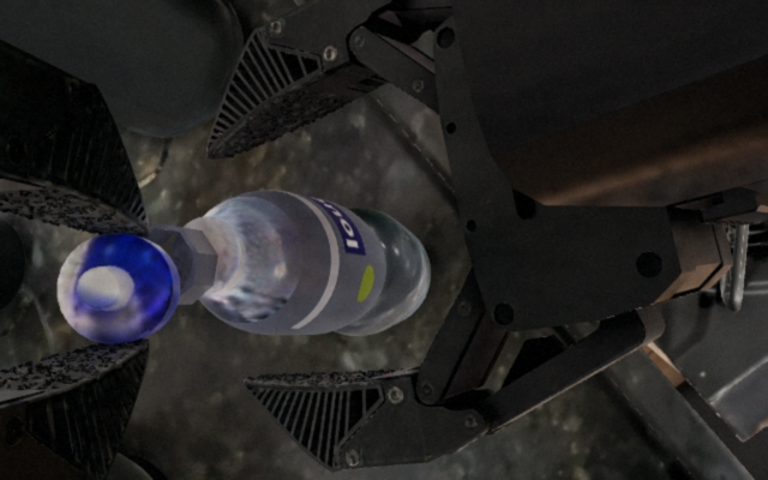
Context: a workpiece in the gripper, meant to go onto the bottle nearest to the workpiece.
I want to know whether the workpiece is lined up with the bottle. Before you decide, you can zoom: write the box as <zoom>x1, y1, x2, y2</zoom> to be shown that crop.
<zoom>10, 110, 310, 410</zoom>
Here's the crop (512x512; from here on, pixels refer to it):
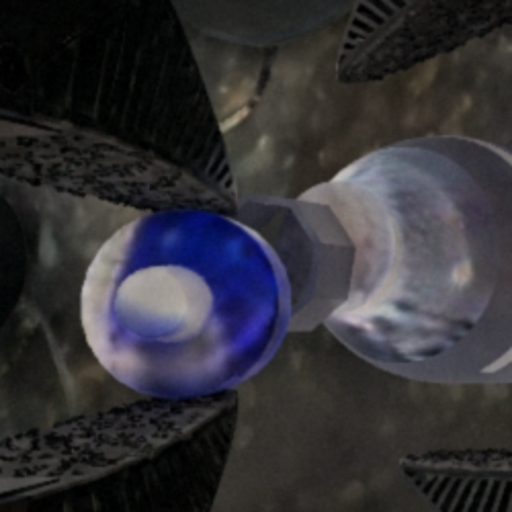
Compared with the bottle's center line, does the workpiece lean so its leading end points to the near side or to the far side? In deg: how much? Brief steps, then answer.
Leading end at (200, 303)
30 mm back along its center line: (152, 302)
If it were straight, that would be at (71, 301)
The difference has a component of 69.2 px to the near side
At about 5.85 px/mm, that's 69.2 / 5.85 = 11.8 mm
Its back end leans asin(11.8 / 30) = 23° that way, so its leading end points to the far side
Answer: Far side, 23°
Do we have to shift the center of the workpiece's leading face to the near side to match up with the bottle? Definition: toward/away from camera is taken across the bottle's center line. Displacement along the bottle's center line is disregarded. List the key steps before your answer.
Leading end at (200, 303), bottle at (259, 261)
Gap along the axis ≈ 7.9 mm
Pushed straight on, it lands at (229, 304)
Its miss has a component of 27.9 px to the far side
Scale that way ≈ 5.02 px/mm
Offset = 27.9 / 5.02 = 5.6 mm
Answer: Yes
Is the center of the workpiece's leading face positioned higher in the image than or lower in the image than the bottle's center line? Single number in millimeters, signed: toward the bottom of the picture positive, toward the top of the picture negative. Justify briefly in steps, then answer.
Leading end at (200, 303), bottle at (259, 261)
Gap along the axis ≈ 7.9 mm
Pushed straight on, it lands at (229, 304)
Its miss has a component of 44.2 px toward the bottom of the picture
Scale that way ≈ 5.78 px/mm
Offset = 44.2 / 5.78 = 7.6 mm
Answer: +7.6
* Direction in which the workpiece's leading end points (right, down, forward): [-0.12, 0.07, 0.99]
